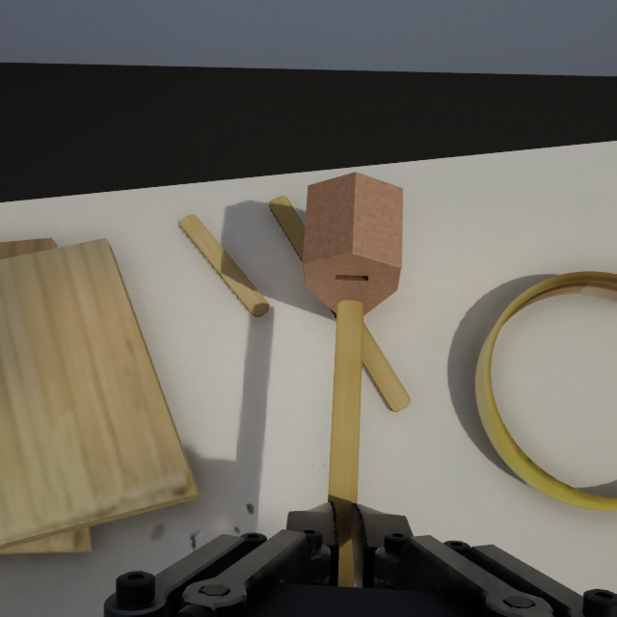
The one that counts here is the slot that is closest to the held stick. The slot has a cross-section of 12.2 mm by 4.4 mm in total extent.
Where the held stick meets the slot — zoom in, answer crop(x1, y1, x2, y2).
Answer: crop(290, 210, 440, 360)
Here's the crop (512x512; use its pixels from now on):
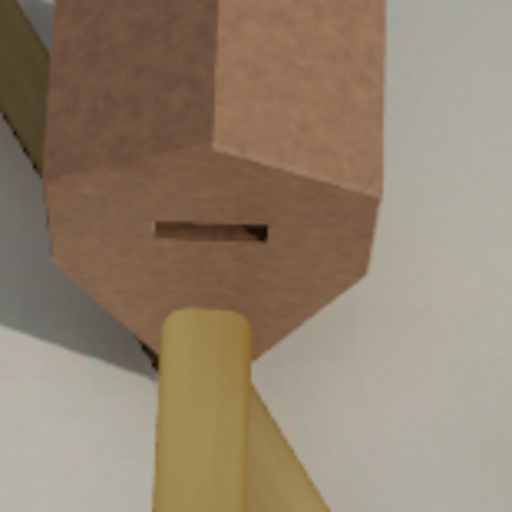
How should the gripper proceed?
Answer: Shift the held stick 5.3 mm to the far side. Then slide it straight in.
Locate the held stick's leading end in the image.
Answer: [207, 312]
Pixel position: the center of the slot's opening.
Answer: [210, 232]
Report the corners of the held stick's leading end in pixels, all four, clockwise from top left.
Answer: [165, 307], [250, 311], [249, 317], [164, 313]
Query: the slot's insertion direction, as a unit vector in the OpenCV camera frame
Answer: [0.06, -0.93, 0.37]
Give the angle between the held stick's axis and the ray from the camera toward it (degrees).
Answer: 68 degrees
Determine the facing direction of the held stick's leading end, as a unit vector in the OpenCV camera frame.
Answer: [0.06, -0.93, 0.37]
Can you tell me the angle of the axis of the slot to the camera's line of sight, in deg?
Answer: 66 degrees
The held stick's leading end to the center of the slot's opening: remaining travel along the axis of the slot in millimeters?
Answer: 11.5 mm
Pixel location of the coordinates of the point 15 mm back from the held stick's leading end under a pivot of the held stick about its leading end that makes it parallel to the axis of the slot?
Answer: [201, 448]
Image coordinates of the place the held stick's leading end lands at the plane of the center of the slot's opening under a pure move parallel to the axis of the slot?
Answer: [211, 211]
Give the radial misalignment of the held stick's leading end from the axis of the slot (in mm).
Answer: 5.3 mm
